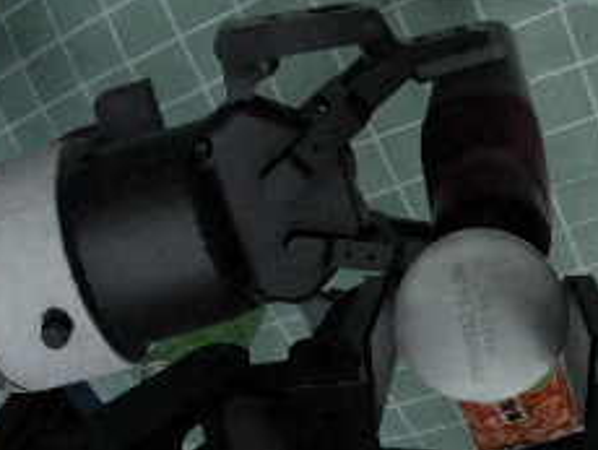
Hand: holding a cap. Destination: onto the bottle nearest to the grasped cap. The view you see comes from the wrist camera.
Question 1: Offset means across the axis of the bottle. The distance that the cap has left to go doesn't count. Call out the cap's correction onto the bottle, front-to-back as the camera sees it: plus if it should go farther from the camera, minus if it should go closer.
-3 mm
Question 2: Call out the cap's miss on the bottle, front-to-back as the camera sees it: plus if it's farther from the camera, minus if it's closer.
+3 mm
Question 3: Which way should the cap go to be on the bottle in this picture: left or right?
right
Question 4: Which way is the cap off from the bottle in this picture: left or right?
left
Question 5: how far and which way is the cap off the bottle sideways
3 mm left
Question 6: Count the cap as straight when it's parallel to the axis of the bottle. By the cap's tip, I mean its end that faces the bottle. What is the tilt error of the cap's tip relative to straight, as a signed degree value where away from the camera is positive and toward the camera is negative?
+27°
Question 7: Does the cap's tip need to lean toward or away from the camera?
It needs to lean toward the camera.
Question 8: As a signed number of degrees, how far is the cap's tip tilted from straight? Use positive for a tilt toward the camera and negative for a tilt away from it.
-27°
